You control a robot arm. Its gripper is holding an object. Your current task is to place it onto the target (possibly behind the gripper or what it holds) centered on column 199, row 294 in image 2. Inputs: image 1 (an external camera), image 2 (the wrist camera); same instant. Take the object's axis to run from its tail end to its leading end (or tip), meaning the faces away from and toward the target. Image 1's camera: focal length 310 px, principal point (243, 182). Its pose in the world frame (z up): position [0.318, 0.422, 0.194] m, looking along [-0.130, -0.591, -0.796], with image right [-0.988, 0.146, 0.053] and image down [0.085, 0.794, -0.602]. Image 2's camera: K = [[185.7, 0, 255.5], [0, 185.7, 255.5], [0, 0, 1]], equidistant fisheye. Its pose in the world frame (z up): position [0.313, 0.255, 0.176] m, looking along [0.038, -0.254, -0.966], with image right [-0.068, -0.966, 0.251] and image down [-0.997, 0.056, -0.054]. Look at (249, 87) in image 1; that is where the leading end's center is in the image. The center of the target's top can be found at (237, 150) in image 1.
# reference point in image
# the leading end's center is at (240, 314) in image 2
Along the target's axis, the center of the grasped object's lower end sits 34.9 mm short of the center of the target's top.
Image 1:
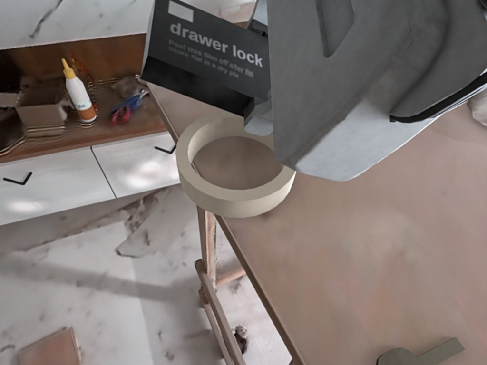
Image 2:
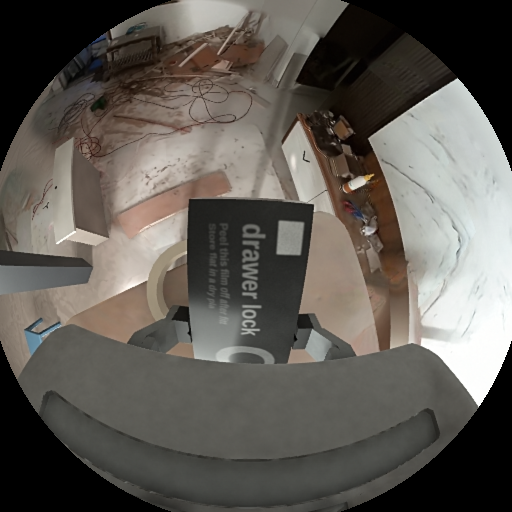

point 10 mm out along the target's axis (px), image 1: (238, 140)
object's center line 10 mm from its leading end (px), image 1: (256, 78)
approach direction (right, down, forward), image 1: [-0.05, 0.60, 0.80]
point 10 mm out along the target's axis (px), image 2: (198, 296)
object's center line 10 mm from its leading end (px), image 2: (239, 324)
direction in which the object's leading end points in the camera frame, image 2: [-0.03, -0.35, 0.94]
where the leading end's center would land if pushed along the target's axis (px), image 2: (233, 304)
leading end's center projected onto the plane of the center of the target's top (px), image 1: (246, 124)
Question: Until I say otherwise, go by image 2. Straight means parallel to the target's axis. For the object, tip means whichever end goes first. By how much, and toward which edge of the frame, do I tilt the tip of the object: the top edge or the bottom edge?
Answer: 24° toward the bottom edge
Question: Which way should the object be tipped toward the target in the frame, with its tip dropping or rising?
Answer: dropping
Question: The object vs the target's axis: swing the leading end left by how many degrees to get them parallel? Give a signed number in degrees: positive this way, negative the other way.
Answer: 11
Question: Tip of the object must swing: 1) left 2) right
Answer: 1
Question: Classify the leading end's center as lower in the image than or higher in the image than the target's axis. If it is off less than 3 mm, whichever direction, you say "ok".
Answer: lower
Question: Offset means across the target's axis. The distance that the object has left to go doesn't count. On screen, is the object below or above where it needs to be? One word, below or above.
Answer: below
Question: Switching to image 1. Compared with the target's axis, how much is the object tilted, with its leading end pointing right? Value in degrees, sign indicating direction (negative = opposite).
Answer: -25
